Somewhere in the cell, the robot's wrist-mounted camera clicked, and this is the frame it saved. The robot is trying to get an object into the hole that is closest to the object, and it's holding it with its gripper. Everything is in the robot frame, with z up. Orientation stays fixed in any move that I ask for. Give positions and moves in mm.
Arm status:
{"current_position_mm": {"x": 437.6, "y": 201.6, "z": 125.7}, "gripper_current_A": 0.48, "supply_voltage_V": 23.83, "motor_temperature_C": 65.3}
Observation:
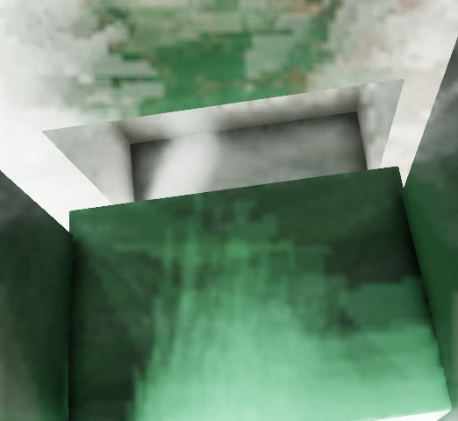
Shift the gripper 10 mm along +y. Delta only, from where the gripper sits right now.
{"x": 0.0, "y": 10.0, "z": 0.0}
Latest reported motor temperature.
65.3 C
